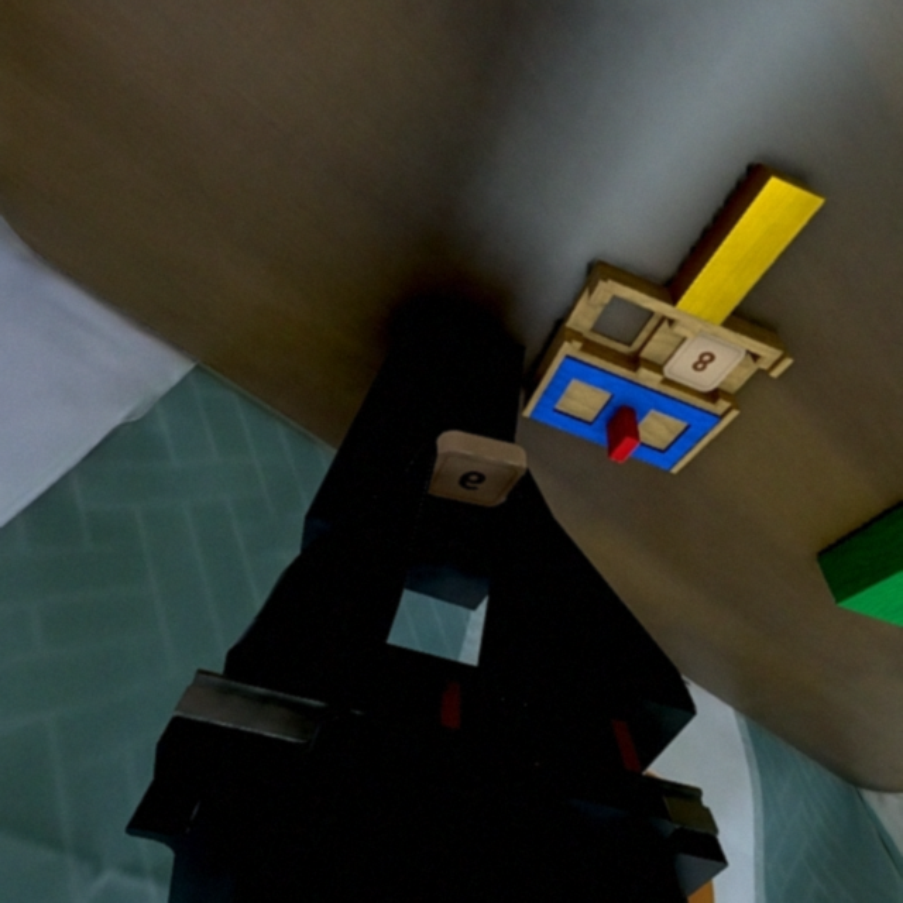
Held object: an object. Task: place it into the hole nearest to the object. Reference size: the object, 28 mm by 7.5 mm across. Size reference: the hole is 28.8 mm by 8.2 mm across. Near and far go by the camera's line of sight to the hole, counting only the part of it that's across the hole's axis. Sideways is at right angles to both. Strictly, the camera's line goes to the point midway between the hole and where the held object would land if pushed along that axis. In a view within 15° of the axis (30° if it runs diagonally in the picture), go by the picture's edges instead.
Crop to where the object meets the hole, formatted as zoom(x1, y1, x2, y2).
zoom(360, 390, 560, 590)
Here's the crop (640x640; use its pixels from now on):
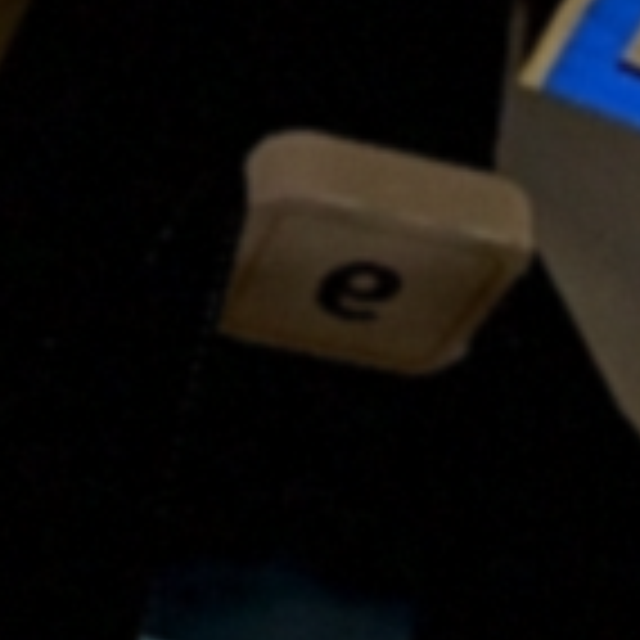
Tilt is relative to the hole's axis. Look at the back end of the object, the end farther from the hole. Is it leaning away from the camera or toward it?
Toward it
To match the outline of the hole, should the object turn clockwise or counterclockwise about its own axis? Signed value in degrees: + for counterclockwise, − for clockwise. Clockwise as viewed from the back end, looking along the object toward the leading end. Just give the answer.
-8
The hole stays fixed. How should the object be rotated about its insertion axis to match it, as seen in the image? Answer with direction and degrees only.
clockwise 8 degrees
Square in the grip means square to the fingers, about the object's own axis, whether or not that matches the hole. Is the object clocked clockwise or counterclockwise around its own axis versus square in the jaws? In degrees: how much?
Counterclockwise, 6 degrees
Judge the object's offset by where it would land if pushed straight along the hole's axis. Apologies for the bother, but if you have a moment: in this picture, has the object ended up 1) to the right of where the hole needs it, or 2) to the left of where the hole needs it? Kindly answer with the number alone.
1
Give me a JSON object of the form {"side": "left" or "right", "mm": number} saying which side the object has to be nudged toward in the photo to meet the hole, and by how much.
{"side": "left", "mm": 1.9}
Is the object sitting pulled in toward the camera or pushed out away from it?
Pushed out away from the camera, 1.9 mm.
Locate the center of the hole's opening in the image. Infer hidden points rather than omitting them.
[292, 340]
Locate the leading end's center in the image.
[319, 327]
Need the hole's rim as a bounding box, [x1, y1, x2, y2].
[155, 269, 420, 413]
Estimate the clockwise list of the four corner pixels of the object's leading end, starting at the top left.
[212, 274], [427, 320], [426, 380], [204, 334]
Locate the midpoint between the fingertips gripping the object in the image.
[339, 313]
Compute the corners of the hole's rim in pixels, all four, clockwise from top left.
[173, 269], [420, 354], [412, 413], [155, 326]
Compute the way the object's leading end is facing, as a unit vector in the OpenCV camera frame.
[-0.28, 0.54, 0.79]
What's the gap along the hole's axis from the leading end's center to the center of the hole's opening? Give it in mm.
1.7 mm
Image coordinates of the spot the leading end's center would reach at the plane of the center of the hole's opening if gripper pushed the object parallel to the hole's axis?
[314, 337]
